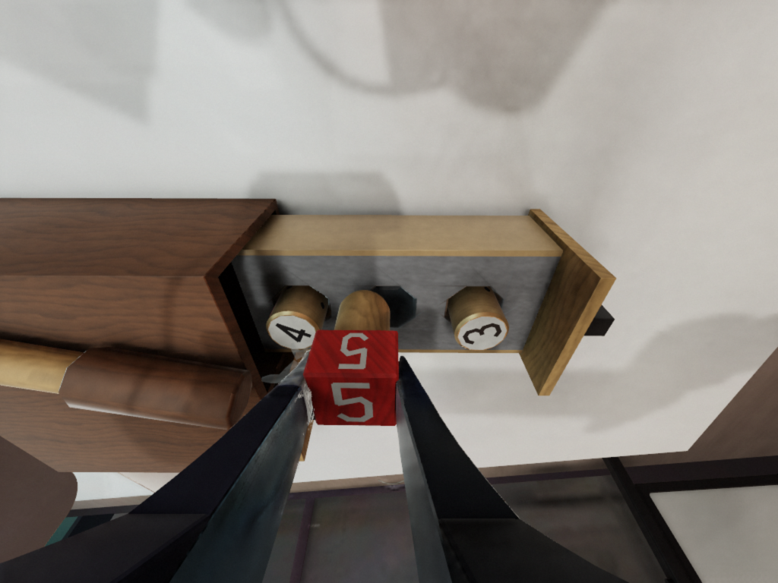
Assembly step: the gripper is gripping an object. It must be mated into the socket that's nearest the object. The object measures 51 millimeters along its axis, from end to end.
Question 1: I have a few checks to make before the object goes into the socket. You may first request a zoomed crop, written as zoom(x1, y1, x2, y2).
zoom(220, 210, 450, 440)
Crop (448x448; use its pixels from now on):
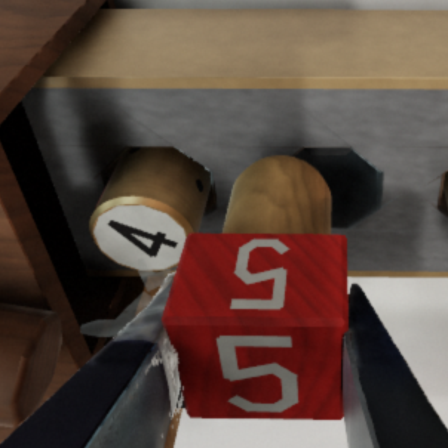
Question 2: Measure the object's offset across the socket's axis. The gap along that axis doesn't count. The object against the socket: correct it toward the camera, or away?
away
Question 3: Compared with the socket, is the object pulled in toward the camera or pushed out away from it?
Pulled in
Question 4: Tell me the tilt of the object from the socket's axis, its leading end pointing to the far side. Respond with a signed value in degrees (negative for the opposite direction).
0.4
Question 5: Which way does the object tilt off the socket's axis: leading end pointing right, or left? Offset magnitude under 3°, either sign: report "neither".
neither
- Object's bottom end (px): [282, 189]
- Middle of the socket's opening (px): [327, 191]
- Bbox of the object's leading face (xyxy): [238, 153, 327, 222]
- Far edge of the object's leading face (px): [281, 222]
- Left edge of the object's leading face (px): [237, 186]
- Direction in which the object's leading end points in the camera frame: [0.01, -0.59, 0.80]
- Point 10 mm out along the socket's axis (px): [326, 217]
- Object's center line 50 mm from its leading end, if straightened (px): [262, 372]
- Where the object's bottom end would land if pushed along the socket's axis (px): [284, 170]
